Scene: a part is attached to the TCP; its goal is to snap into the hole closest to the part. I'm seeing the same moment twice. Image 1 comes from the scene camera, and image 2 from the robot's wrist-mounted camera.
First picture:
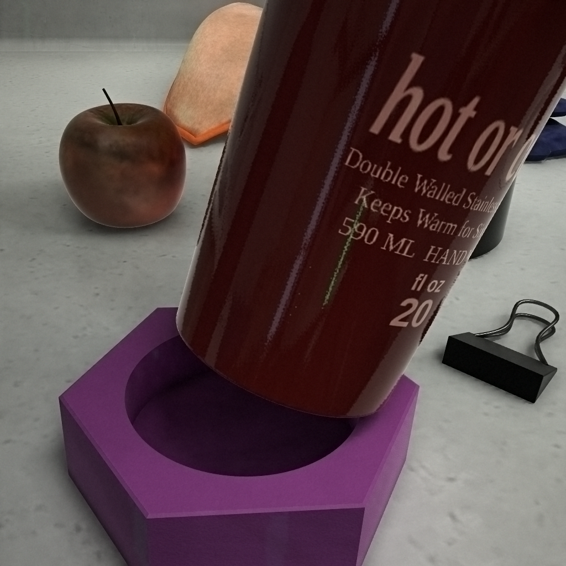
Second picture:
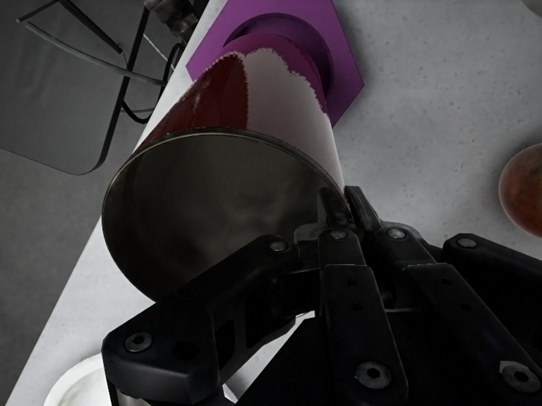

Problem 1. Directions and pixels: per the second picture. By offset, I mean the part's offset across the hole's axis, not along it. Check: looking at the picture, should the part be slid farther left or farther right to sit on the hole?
Farther right
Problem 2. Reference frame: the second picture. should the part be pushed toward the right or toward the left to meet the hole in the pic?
toward the right
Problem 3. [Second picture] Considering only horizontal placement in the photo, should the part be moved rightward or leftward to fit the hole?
It should be moved rightward.
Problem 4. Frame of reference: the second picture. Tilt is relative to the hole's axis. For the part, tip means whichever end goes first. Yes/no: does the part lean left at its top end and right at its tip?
yes
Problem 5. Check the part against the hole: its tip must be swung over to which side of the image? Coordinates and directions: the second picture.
Left
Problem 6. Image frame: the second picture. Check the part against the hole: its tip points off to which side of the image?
Right
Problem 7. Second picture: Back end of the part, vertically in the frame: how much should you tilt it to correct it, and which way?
21°, up
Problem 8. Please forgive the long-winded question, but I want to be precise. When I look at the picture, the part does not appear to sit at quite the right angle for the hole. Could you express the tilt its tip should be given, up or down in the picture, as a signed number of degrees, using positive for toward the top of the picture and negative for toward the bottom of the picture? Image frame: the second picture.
-21°
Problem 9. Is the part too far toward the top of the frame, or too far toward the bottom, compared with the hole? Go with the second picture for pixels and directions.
Too far toward the bottom
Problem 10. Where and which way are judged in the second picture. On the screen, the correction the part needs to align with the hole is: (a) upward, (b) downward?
(a) upward
